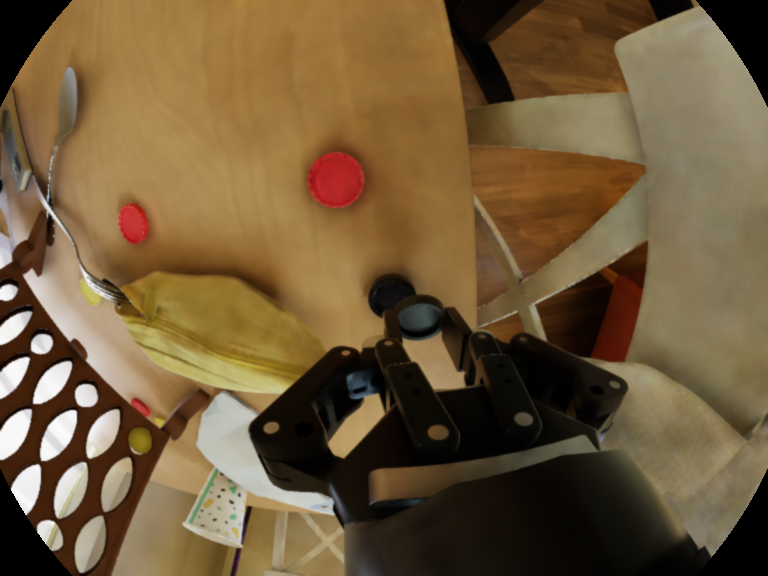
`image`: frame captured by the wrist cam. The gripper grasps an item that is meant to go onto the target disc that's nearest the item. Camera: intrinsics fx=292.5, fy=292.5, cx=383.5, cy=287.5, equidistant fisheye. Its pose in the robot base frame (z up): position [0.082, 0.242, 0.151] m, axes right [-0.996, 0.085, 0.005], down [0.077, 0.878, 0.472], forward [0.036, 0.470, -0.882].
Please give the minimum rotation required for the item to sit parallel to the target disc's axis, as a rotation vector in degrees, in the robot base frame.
[11, 1, 0]

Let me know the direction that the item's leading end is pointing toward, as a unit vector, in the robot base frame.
[0.01, -0.19, -0.98]

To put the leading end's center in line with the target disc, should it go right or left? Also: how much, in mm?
Left, 14.8 mm

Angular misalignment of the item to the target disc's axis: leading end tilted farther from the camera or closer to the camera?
Closer

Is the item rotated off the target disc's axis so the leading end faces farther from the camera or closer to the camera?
Closer
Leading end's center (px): [418, 314]
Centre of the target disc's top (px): [392, 300]
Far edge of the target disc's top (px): [395, 320]
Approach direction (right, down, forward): [0.00, -0.47, 0.88]
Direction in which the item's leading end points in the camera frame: [-0.03, -0.63, 0.77]
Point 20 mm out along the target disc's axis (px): [393, 317]
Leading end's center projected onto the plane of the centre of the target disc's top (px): [415, 299]
